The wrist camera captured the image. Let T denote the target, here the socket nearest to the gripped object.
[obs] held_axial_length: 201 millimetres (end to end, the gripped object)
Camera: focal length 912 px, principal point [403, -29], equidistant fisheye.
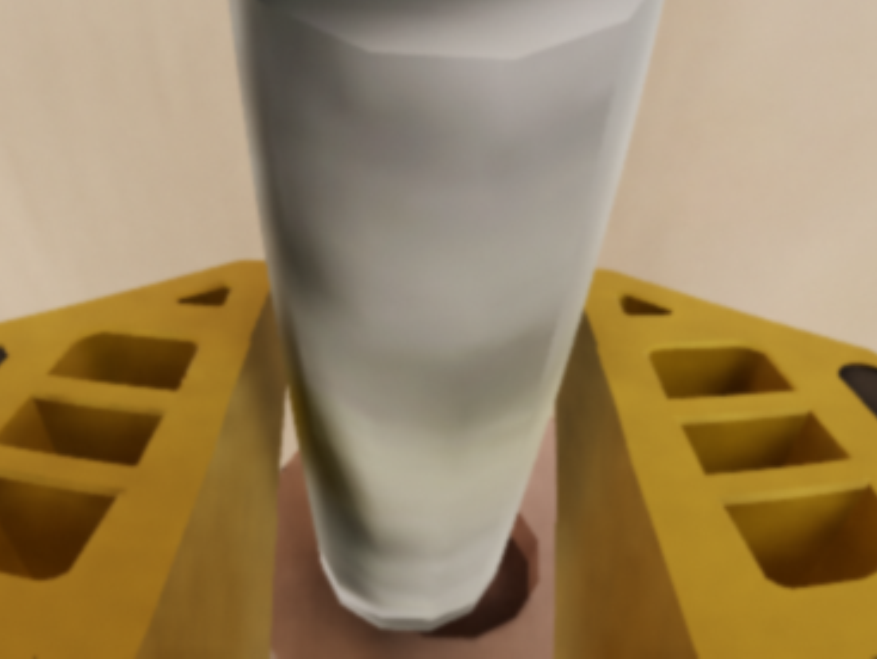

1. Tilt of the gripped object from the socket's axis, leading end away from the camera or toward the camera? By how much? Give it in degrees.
1 deg away

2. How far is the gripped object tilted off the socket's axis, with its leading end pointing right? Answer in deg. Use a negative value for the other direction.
-1

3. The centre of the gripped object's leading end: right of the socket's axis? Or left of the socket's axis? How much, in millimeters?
6.6 mm left
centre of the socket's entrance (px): [452, 559]
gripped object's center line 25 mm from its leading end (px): [416, 497]
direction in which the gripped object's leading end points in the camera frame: [-0.03, 0.81, 0.58]
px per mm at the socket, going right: 6.4
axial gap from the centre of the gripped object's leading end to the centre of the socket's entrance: 2.2 mm
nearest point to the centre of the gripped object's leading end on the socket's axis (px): [453, 555]
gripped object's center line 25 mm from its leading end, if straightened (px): [414, 493]
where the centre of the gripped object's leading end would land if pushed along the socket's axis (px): [409, 557]
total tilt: 1 deg
